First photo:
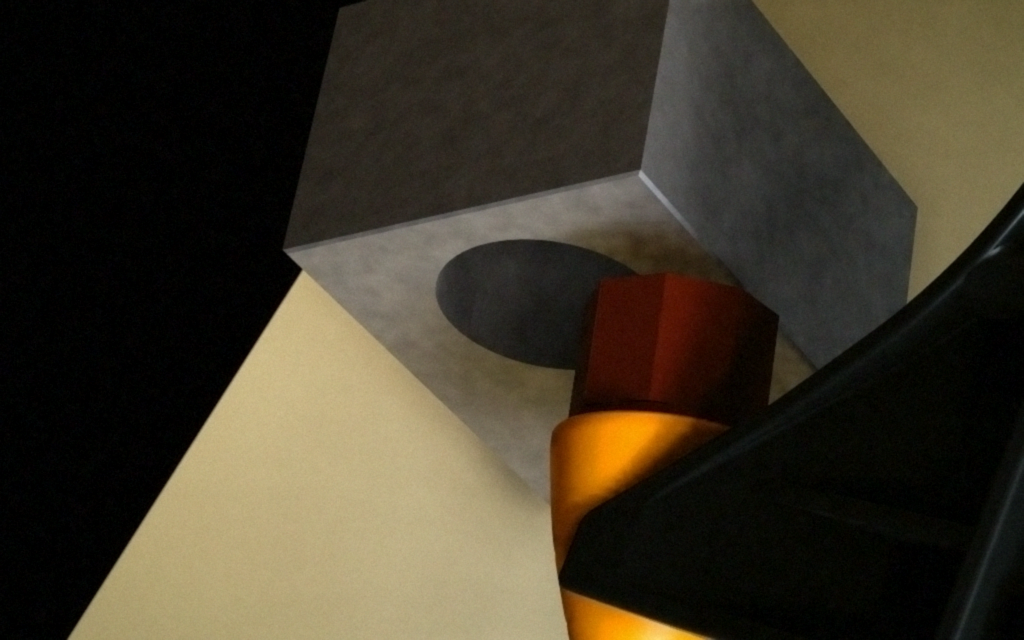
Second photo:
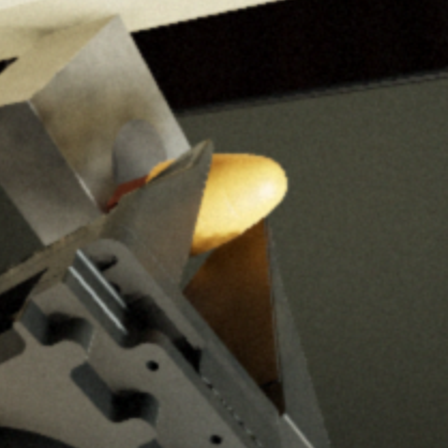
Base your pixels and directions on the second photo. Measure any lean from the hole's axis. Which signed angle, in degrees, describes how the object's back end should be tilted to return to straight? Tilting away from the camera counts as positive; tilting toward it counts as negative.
+4°
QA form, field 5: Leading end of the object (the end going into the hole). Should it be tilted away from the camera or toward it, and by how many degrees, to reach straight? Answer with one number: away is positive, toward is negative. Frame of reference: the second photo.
-4°
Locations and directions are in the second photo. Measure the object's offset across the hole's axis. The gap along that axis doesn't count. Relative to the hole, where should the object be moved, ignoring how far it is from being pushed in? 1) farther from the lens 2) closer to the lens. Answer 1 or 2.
1
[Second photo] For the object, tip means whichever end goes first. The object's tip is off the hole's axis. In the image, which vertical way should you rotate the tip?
Up
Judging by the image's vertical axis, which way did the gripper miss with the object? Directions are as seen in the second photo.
Down
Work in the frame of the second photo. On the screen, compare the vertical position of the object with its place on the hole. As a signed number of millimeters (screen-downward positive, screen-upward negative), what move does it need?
-25.1 mm
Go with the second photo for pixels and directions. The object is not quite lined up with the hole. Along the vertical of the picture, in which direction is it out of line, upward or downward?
Downward
